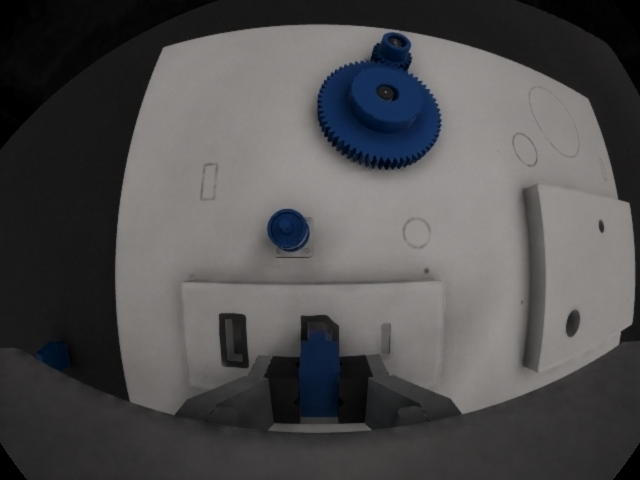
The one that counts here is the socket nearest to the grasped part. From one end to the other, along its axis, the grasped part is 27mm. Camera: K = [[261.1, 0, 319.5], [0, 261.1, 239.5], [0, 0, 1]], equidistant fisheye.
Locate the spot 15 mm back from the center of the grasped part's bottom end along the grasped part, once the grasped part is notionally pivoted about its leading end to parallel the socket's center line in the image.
[319, 360]

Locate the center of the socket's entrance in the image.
[319, 343]

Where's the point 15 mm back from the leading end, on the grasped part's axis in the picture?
[319, 372]

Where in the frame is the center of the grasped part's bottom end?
[319, 347]

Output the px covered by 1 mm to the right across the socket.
2.4

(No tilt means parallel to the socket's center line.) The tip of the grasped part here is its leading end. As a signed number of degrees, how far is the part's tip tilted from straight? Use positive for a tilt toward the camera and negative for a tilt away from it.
+19°

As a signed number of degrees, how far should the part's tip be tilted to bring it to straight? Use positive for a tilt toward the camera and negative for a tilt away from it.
-19°

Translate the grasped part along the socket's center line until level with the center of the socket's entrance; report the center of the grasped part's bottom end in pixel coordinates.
[319, 343]

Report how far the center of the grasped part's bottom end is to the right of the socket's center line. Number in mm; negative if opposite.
-0.2

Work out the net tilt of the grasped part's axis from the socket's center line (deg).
19°
